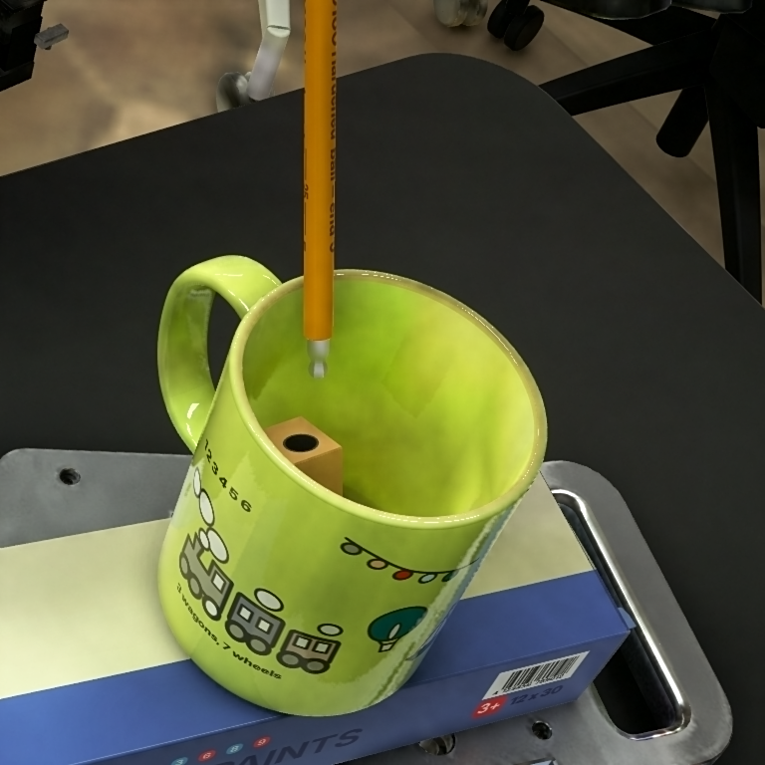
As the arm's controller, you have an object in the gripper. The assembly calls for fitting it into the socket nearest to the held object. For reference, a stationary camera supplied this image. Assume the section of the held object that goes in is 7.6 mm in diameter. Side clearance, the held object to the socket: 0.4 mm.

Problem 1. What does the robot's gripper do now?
Swing the object's rear end 6° to the near side, pivoting on its leading end. Shift the object 4.8 mm left and 1.8 mm to the far side. Then guide it straight in.
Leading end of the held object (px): (317, 376)
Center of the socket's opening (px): (300, 443)
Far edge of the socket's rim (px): (300, 435)
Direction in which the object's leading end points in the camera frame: [-0.02, 0.92, 0.39]
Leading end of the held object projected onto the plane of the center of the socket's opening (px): (319, 446)
